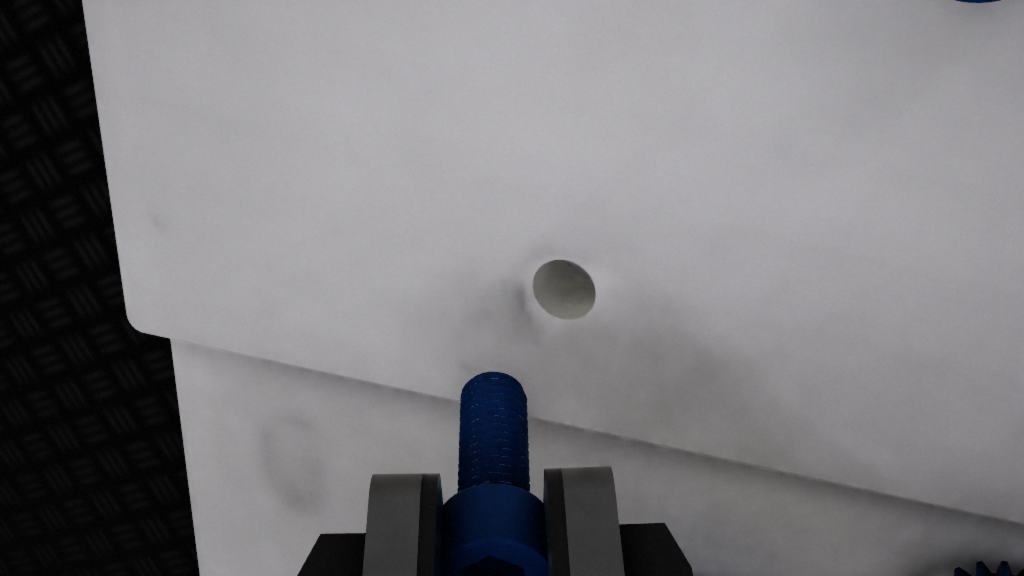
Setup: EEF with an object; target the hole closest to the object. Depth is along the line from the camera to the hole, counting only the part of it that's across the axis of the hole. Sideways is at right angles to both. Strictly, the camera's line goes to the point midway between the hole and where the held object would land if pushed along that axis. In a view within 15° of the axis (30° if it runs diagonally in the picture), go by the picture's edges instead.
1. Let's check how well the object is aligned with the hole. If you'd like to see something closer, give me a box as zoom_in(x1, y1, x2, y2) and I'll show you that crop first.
zoom_in(260, 166, 670, 576)
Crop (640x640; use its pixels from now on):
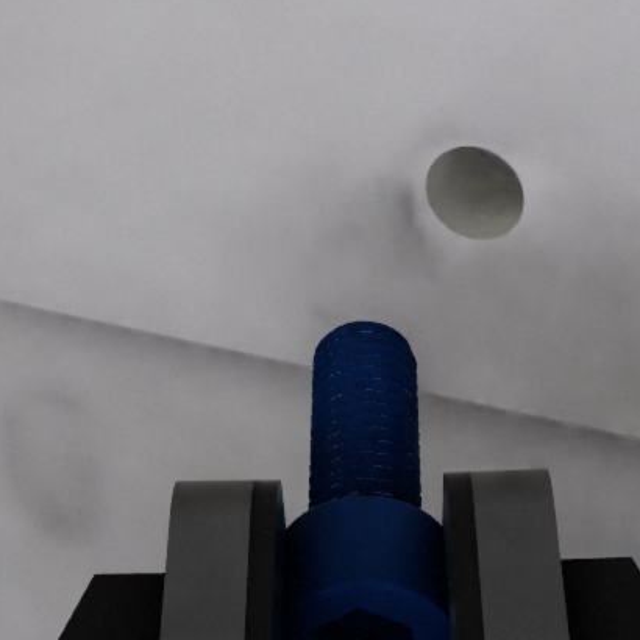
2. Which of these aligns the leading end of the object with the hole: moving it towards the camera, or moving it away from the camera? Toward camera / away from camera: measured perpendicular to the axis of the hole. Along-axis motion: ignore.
Towards
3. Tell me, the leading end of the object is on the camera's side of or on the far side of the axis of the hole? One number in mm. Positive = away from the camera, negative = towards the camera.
1.3
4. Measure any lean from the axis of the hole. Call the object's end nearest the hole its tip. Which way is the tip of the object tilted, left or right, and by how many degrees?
Left, 24 degrees
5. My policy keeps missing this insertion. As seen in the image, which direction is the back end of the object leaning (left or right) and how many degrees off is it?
Right, 24 degrees
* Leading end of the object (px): (364, 360)
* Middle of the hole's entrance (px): (474, 194)
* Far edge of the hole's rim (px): (448, 228)
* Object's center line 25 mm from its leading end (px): (365, 614)
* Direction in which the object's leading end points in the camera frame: [-0.01, -0.60, 0.80]
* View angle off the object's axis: 42°
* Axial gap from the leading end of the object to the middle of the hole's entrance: 27.2 mm
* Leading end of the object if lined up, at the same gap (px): (362, 341)
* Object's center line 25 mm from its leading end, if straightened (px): (226, 546)
